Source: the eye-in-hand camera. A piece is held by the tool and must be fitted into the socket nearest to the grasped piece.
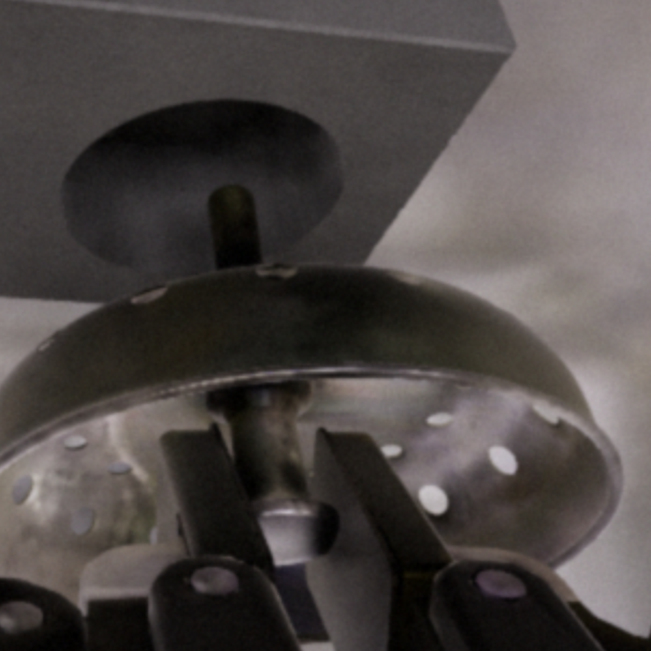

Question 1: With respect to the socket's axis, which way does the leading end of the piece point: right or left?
Right
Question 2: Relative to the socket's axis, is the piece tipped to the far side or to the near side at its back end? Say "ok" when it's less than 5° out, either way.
ok
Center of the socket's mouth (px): (201, 194)
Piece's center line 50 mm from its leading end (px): (276, 522)
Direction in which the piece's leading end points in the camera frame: [-0.02, -0.78, 0.62]
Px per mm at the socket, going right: 6.9
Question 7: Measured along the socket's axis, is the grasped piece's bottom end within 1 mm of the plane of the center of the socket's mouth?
Yes
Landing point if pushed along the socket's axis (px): (228, 191)
